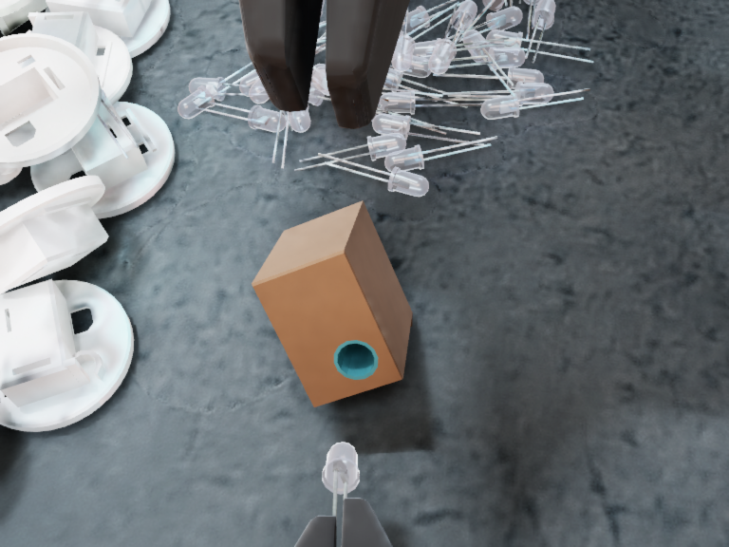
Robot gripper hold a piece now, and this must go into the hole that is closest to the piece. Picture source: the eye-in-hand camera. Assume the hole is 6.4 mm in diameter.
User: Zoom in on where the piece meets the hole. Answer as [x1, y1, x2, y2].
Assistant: [140, 197, 490, 547]
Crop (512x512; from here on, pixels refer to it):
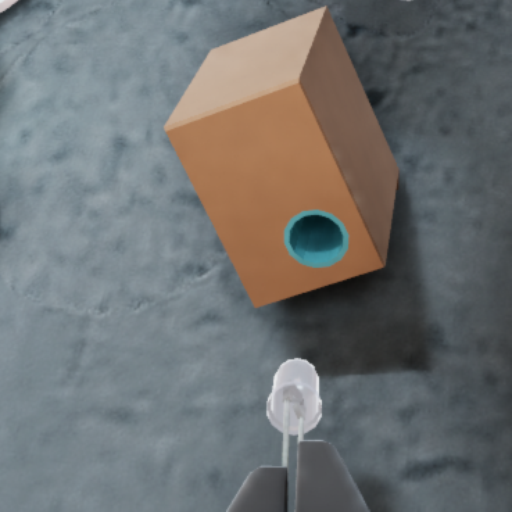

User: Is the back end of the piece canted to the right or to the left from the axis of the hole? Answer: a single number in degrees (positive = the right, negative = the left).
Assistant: 4

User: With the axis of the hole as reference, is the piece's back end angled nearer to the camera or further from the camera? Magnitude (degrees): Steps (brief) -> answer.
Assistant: Leading end at (297, 371)
20 mm back along its center line: (289, 471)
If it were straight, that would be at (268, 495)
The difference has a component of 26.8 px nearer to the camera
At about 8.51 px/mm, that's 26.8 / 8.51 = 3.1 mm
Its back end leans asin(3.1 / 20) = 9° that way, so its leading end points further from the camera
=> 9° nearer

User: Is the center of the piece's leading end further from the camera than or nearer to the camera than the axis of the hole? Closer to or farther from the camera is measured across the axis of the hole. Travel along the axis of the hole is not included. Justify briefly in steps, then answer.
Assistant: Leading end at (297, 371), hole at (316, 239)
Gap along the axis ≈ 12.4 mm
Pushed straight in, it lands at (311, 310)
Its miss has a component of 70.7 px further from the camera
Scale that way ≈ 7.38 px/mm
Offset = 70.7 / 7.38 = 9.6 mm
=> Further

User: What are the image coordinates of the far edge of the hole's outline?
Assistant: (310, 262)

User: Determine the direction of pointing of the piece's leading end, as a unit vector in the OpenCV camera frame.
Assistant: [0.01, -0.25, 0.97]

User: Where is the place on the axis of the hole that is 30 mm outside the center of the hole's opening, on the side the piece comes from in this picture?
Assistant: (276, 395)
